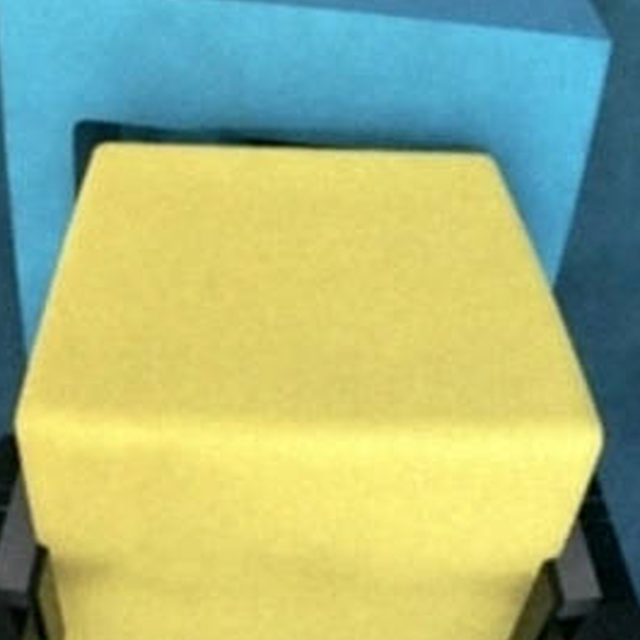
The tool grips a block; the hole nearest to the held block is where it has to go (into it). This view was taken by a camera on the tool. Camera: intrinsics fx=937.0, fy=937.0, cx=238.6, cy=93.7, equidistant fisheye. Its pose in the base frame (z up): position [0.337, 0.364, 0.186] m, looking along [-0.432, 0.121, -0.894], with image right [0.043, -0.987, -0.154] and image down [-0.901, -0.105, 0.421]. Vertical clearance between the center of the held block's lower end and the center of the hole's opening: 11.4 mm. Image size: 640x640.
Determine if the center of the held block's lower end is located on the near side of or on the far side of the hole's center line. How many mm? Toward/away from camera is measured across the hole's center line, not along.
near side, 7.3 mm

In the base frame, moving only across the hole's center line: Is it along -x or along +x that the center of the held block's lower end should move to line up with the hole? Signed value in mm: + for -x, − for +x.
6.3

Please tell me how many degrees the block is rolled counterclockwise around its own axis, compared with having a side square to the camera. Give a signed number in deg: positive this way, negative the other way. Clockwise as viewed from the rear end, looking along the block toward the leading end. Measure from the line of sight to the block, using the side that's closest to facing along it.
-3

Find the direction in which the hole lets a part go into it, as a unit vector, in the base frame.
[0.00, 0.00, -1.00]

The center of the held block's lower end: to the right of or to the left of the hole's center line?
right

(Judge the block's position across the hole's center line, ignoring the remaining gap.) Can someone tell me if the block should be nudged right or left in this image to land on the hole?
It should be nudged left.

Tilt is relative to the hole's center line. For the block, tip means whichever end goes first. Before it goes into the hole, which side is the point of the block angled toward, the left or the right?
It's angled toward the left.

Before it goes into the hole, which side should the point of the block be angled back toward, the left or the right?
It should be angled back toward the right.

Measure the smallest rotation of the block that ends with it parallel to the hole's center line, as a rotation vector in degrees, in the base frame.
[-7, 0, 0]

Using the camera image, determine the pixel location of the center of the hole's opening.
[245, 288]

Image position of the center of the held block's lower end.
[285, 304]

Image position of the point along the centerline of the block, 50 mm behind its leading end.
[286, 505]

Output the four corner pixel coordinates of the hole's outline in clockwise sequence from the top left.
[69, 116], [446, 158], [394, 430], [85, 387]

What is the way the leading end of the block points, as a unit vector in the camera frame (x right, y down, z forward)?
[0.03, -0.43, 0.90]

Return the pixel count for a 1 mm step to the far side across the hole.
3.8

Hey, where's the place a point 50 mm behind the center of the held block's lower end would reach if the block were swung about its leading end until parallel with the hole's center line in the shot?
[246, 502]

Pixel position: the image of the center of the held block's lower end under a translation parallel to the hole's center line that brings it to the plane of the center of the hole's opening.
[291, 269]
